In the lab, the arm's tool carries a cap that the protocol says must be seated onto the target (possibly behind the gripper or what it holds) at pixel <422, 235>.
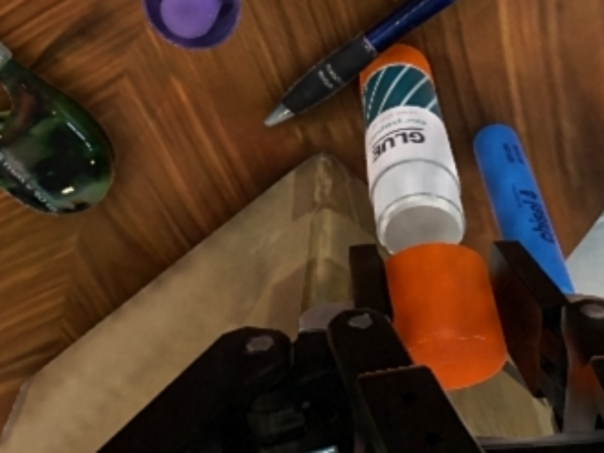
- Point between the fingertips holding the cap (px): [430, 278]
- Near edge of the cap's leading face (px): [426, 242]

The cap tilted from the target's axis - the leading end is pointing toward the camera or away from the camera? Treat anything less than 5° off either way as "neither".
Toward

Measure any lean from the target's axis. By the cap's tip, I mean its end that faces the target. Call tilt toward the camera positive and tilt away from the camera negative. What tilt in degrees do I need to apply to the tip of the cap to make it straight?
-12.5°
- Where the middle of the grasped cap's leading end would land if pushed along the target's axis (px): [424, 230]
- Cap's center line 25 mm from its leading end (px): [445, 365]
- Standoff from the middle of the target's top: 17.4 mm
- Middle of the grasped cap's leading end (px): [431, 274]
